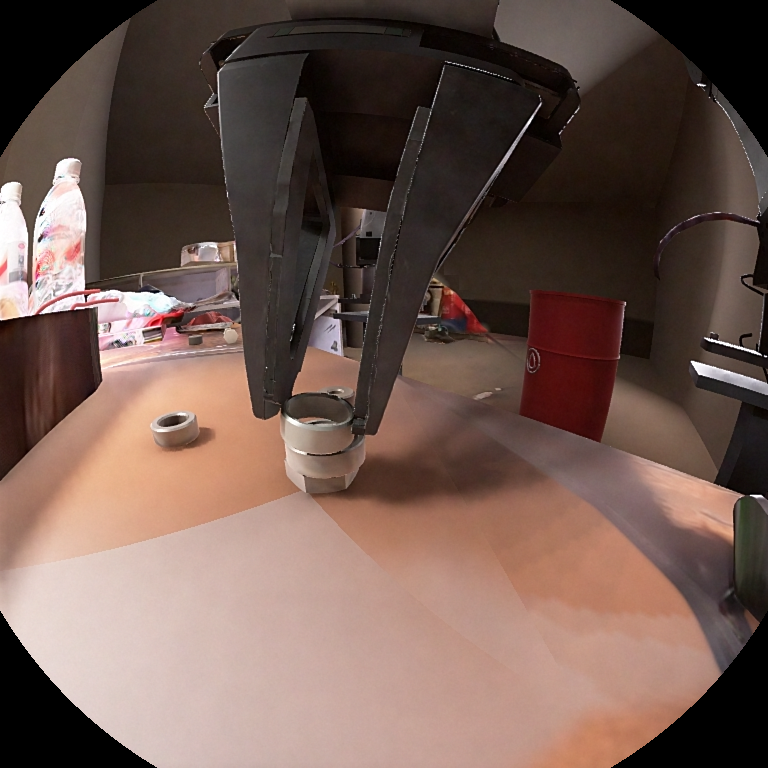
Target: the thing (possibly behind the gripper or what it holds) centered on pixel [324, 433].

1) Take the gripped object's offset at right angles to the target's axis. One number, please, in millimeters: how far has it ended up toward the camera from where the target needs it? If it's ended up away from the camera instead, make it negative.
+7.4 mm

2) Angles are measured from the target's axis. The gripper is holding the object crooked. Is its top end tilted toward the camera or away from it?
toward

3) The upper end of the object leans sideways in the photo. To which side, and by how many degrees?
Right, 8°

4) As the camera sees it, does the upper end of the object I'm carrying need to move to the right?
No

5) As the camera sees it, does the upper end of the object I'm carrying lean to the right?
Yes

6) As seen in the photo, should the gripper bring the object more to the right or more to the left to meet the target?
It should bring it more to the right.
